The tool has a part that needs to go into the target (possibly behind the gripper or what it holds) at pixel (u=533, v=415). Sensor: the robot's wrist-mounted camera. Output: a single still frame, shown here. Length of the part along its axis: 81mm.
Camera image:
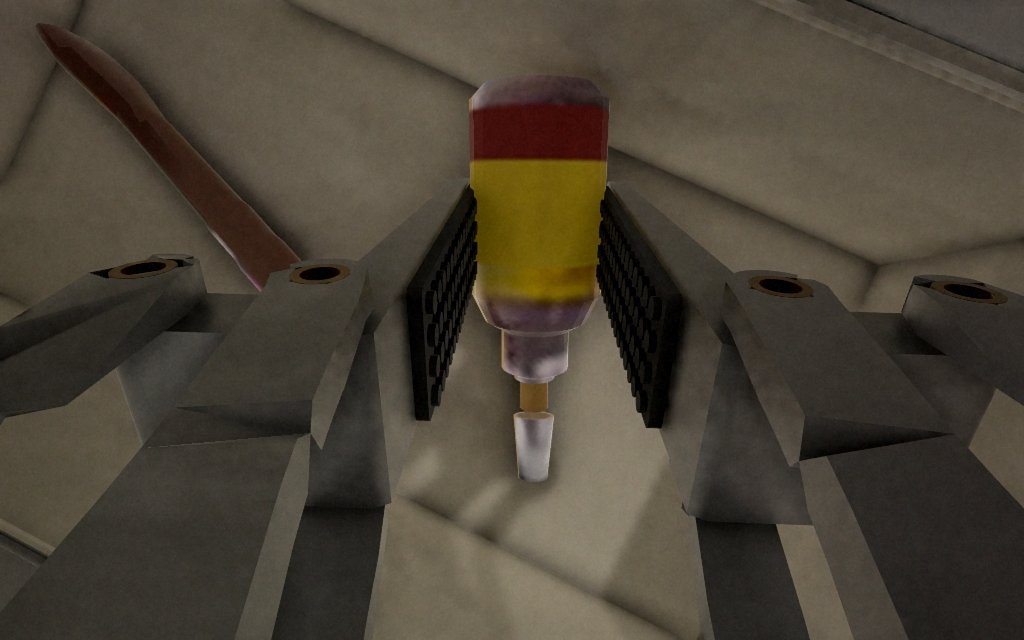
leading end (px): (533, 406)
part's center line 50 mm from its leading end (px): (537, 219)
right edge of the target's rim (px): (550, 415)
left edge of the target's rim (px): (517, 415)
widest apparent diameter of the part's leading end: 27 px
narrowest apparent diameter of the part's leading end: 11 px
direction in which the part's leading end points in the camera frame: [-0.01, 0.97, 0.26]
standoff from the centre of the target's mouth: 0.16 cm
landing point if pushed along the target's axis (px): (533, 412)

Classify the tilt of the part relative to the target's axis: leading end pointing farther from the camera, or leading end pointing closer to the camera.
farther

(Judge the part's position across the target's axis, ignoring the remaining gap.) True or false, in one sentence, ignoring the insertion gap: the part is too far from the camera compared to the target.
True, it is too far from the camera.

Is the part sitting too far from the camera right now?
Yes
